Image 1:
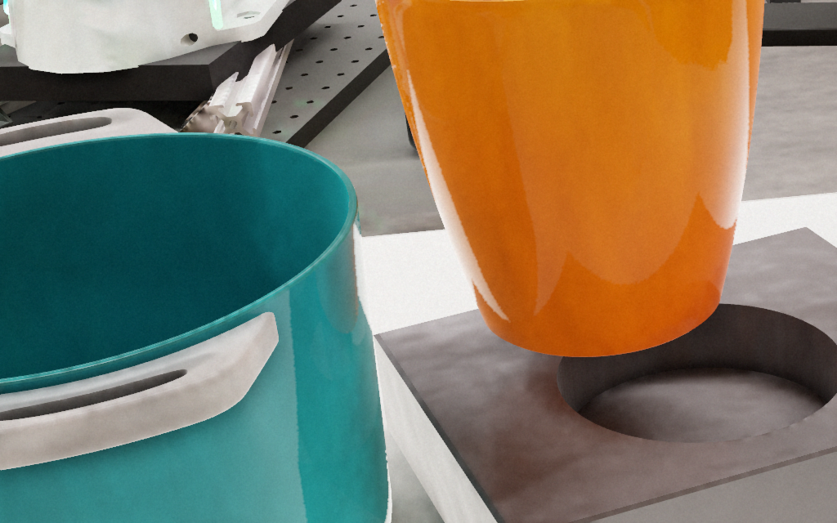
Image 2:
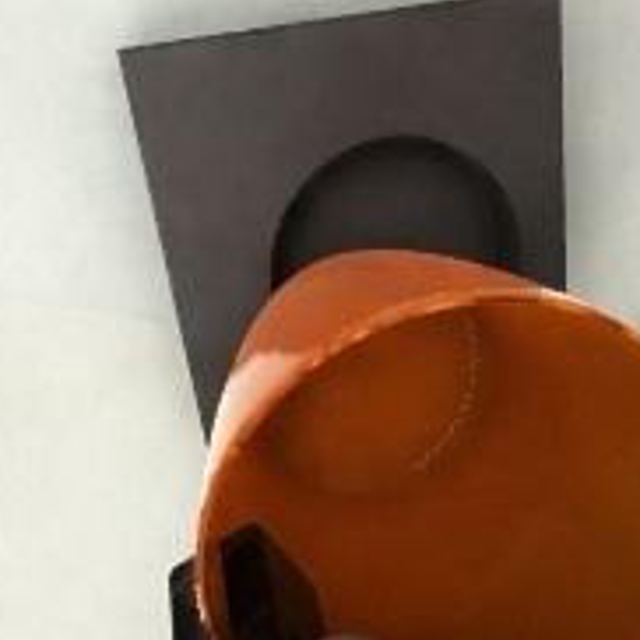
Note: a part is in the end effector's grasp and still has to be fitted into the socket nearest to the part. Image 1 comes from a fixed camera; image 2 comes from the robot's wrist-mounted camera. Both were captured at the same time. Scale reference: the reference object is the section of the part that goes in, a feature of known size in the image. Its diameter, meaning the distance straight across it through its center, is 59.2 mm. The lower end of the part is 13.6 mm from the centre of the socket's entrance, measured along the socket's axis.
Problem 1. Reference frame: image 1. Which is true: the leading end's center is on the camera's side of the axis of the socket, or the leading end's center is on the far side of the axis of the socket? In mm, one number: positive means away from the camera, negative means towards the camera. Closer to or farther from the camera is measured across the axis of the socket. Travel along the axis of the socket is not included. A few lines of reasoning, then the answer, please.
Image 1: leading end at [600, 302], socket at [698, 367]
Image 2: leading end at [359, 362], socket at [398, 270]
Let g be the gap along the axis, d the offset away from image 1's camera, and s the offset to the right in image 1
s ≈ -19.7 mm
In image 1 it looks 15.0 mm out along the axis: 0.87 g + 0.48 d + 0.02 s = 15.0
In image 2 it looks 8.1 mm out along the axis: 0.34 g - 0.81 d - 0.47 s = 8.1
Solving: g = 13.7 mm, d = 7.2 mm
So: 7.2

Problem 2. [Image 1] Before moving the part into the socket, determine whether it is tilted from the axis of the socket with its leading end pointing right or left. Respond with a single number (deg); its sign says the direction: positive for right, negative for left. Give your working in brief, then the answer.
Leading end at [600, 302]
50 mm back along its center line: [579, 82]
If it were straight, that would be at [582, 81]
The difference has a component of 3.0 px left
At about 4.97 px/mm, that's 3.0 / 4.97 = 0.6 mm
Its tail end leans asin(0.6 / 50) = 1° that way, so its leading end points right
So: 1

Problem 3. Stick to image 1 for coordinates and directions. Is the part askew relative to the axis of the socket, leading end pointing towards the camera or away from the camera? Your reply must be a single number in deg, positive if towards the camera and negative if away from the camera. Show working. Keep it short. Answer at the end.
Leading end at [600, 302]
50 mm back along its center line: [579, 82]
If it were straight, that would be at [582, 81]
The difference has a component of 0.4 px towards the camera
At about 1.6 px/mm, that's 0.4 / 1.6 = 0.2 mm
Its tail end leans asin(0.2 / 50) = 0° that way
So: 0

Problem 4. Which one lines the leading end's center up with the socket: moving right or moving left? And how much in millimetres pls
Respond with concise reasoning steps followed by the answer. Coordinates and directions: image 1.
Leading end at [600, 302], socket at [698, 367]
Gap along the axis ≈ 13.6 mm
Pushed straight in, it lands at [605, 357]
Its miss has a component of 92.4 px left
Scale that way ≈ 4.68 px/mm
Offset = 92.4 / 4.68 = 19.7 mm
So: right, 19.7 mm
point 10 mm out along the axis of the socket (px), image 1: [696, 326]
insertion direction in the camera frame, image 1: [0.12, 0.90, 0.41]
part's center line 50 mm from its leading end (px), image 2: [418, 463]
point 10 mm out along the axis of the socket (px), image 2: [409, 281]
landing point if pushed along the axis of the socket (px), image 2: [348, 343]
